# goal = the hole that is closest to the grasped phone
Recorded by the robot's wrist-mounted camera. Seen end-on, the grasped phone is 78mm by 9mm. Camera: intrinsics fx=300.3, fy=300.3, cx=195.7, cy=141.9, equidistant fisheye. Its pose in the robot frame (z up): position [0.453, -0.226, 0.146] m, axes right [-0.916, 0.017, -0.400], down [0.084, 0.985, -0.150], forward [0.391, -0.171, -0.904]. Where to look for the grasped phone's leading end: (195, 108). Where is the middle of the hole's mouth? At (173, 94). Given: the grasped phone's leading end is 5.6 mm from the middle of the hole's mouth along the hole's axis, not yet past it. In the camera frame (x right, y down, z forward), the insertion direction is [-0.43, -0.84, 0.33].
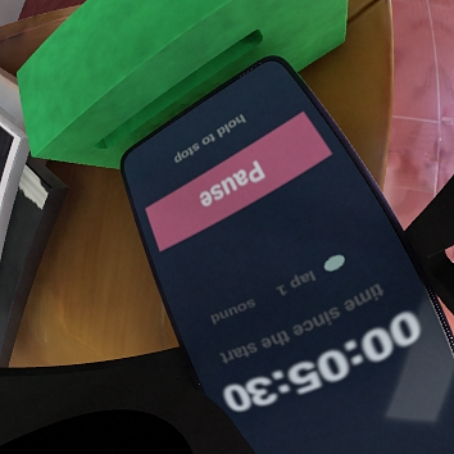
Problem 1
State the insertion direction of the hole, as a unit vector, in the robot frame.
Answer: [0.45, -0.89, 0.00]
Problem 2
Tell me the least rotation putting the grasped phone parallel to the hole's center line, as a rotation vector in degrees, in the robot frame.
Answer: [-10, -5, -1]
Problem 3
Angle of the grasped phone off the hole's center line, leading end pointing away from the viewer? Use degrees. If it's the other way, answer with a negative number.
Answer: 12
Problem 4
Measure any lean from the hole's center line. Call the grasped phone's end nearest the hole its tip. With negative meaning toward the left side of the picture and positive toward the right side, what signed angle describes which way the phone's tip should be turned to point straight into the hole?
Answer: -2°
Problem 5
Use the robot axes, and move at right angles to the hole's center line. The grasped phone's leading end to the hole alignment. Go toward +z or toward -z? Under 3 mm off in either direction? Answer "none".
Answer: +z
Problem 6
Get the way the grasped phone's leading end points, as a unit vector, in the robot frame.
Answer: [0.46, -0.86, -0.20]
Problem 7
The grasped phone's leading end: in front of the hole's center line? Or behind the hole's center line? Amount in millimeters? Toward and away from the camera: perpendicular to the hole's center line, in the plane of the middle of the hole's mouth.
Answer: behind, 7.6 mm
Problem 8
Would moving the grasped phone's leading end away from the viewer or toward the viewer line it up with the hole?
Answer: toward
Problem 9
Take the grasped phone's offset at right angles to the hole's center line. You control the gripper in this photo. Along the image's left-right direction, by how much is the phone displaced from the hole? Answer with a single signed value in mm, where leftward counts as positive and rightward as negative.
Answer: -4.8 mm
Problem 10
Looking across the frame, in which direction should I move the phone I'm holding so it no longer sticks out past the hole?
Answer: To the left.
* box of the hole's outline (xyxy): [94, 30, 262, 148]
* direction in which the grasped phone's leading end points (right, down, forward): [-0.36, -0.78, 0.51]
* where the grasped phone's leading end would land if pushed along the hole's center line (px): (189, 96)
